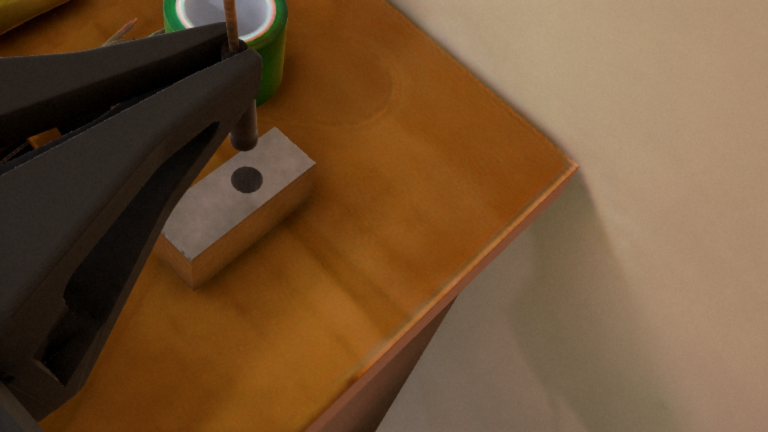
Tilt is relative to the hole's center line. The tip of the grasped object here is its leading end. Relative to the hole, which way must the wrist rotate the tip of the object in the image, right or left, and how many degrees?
Left, 3 degrees
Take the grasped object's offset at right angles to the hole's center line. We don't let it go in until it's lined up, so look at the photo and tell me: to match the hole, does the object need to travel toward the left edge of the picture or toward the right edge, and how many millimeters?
Toward the right edge, 1.1 mm
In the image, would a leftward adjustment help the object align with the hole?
No
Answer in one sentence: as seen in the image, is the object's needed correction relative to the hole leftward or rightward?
Its needed correction is rightward.
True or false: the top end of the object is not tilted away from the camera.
True
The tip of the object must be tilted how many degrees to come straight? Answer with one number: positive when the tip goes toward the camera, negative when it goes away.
+12°
